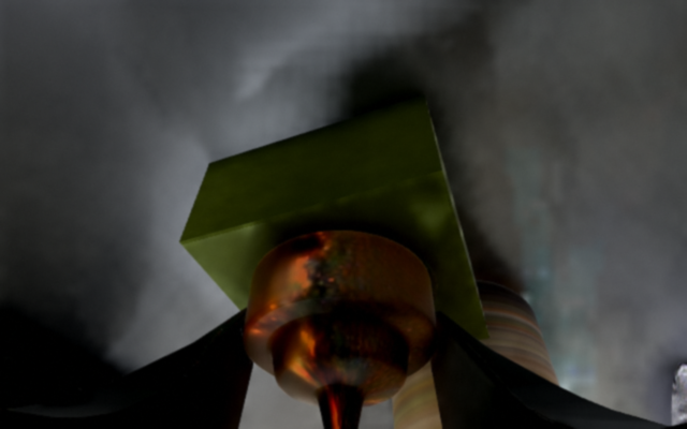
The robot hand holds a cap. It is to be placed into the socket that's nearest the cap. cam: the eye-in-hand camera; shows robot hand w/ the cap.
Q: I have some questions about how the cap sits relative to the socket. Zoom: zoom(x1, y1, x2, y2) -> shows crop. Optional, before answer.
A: zoom(150, 59, 520, 429)
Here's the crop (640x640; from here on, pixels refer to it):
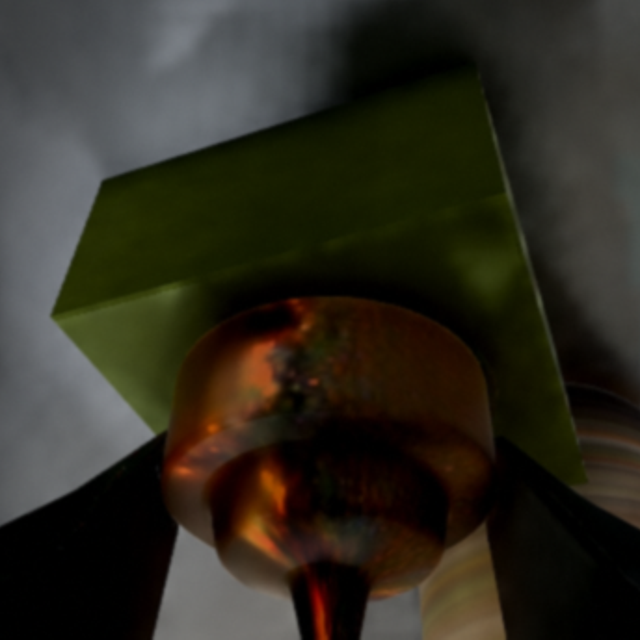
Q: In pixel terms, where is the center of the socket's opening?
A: (345, 406)
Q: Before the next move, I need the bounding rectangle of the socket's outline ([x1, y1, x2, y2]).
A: [193, 300, 498, 487]
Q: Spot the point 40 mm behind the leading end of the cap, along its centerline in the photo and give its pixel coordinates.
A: (327, 617)
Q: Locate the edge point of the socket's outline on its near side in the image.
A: (347, 300)
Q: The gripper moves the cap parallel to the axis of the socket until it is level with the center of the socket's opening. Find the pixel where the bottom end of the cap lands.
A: (331, 386)
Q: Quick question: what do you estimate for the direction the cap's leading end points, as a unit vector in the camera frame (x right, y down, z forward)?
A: [0.01, -0.71, 0.71]
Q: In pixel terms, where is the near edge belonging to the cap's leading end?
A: (331, 293)
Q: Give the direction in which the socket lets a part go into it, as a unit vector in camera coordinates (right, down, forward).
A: [0.01, -0.68, 0.73]
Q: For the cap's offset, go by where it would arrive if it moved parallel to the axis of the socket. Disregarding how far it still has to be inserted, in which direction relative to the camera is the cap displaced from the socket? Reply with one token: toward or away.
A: toward
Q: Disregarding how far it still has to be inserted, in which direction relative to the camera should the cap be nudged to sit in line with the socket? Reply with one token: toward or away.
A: away
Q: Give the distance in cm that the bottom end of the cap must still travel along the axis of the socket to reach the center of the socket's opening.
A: 0.29 cm
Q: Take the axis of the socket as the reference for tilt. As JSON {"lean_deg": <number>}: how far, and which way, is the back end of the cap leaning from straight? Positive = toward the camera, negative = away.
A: {"lean_deg": -2}
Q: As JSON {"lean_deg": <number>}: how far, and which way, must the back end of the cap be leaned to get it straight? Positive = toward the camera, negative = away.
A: {"lean_deg": 2}
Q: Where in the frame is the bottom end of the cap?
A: (330, 398)
